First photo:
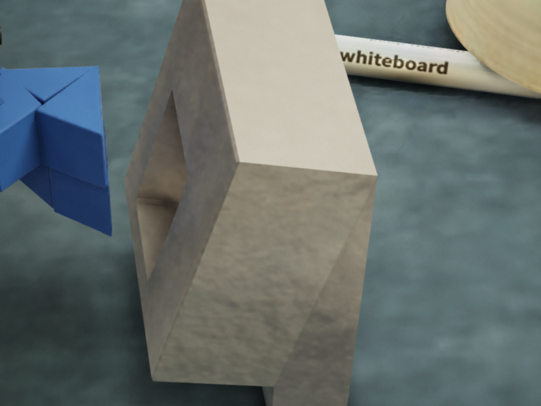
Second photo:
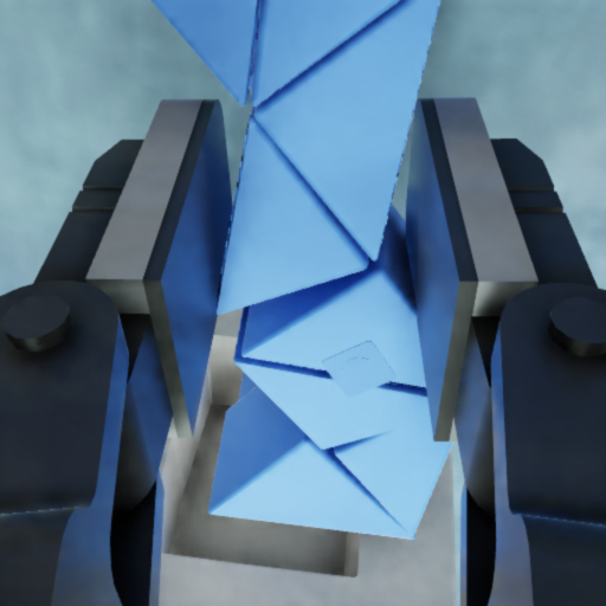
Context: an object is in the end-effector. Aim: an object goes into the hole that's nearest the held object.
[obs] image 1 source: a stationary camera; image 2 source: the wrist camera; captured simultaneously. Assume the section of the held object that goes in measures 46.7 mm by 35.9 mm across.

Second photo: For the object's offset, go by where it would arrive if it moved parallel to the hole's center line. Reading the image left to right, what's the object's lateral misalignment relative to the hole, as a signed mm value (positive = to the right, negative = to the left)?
+10.0 mm

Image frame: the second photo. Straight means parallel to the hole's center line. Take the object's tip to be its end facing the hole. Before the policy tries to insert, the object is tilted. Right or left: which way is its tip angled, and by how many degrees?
Left, 2 degrees

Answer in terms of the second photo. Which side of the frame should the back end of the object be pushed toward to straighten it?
Left

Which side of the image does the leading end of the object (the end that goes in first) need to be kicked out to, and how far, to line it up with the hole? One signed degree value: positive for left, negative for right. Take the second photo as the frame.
-2°

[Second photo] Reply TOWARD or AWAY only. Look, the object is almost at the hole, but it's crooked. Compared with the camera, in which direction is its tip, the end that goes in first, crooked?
TOWARD

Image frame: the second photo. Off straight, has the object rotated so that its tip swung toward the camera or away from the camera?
Toward the camera

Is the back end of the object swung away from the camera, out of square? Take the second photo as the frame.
Yes

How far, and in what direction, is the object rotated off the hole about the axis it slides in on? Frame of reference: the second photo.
2 degrees counterclockwise

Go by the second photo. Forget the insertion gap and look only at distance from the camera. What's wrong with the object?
Too close to the camera.
